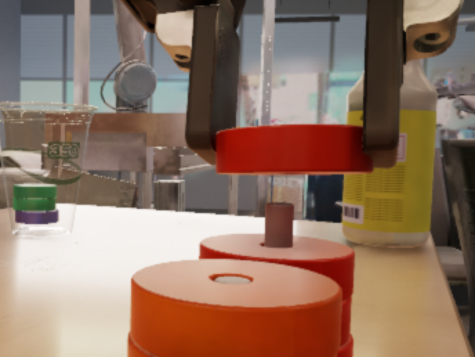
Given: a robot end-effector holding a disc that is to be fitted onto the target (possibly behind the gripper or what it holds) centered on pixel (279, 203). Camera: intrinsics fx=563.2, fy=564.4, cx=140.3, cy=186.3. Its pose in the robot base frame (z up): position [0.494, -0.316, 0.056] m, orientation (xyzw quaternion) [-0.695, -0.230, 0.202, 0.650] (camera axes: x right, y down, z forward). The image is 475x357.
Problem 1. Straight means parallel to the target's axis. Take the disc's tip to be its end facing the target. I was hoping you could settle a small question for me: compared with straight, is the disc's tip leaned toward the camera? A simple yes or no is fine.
Yes
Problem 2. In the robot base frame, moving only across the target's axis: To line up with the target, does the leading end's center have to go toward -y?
Yes
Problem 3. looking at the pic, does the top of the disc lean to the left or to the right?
left
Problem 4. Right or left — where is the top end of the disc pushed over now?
It is pushed over to the left.
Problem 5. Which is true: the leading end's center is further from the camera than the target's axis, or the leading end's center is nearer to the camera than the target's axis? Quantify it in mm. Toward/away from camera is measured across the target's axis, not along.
Unclear from this view: probably between 5.0 mm nearer and 10.0 mm further. A closer look or another angle would help.
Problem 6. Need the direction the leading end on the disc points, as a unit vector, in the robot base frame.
[0.06, -0.05, -1.00]
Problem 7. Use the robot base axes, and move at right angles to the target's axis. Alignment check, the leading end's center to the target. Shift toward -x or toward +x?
-x
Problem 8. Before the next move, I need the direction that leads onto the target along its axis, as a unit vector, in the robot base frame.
[0.00, 0.00, -1.00]
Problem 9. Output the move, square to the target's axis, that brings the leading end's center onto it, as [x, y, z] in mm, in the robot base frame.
[-1.8, -2.6, 0.0]
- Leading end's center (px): [291, 173]
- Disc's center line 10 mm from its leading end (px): [292, 132]
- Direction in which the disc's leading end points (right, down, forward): [0.00, 1.00, 0.00]
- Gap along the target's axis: 7.2 mm
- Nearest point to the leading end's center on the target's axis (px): [280, 173]
